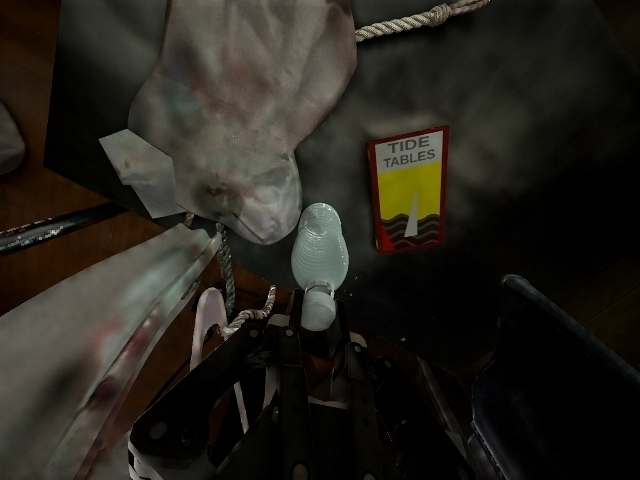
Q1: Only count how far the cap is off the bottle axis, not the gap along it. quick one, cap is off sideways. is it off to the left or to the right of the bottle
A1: to the left
